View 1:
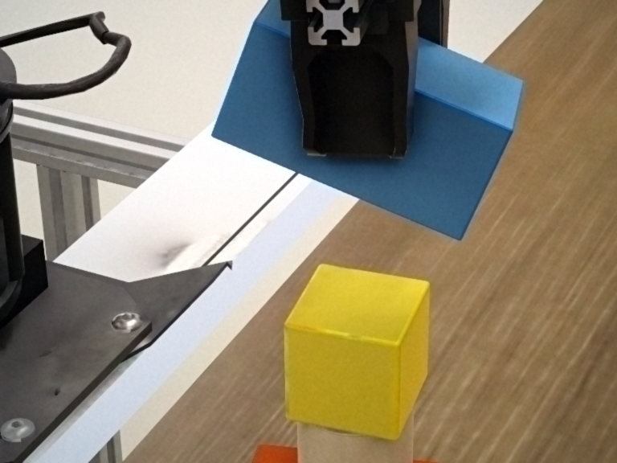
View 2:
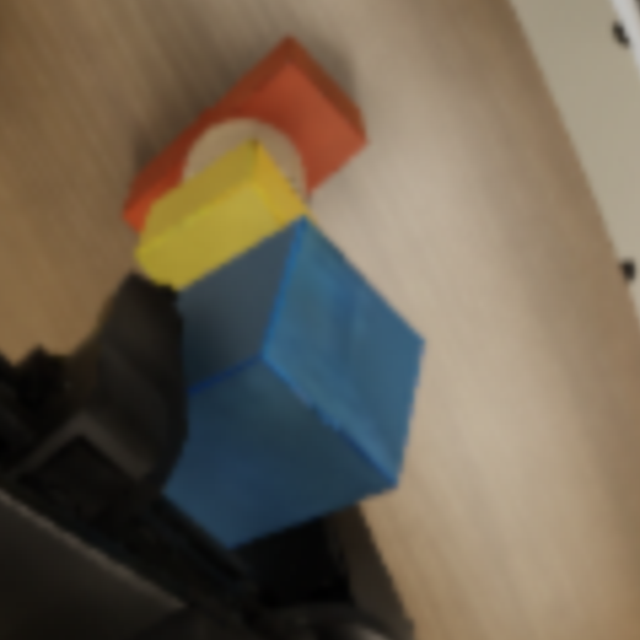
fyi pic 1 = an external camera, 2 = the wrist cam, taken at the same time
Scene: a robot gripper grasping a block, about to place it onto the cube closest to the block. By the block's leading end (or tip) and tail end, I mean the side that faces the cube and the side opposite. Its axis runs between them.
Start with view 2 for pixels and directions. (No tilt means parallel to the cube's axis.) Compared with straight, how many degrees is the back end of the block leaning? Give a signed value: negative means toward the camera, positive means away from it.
+18°

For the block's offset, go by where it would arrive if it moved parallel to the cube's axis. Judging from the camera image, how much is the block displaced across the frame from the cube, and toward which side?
1.0 mm toward the right

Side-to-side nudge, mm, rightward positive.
-1.0 mm

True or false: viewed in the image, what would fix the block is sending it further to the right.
False

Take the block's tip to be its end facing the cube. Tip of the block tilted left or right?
Right

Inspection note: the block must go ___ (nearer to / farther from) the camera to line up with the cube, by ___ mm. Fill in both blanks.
Farther from, 2.6 mm

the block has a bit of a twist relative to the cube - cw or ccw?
ccw

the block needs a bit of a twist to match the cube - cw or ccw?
cw
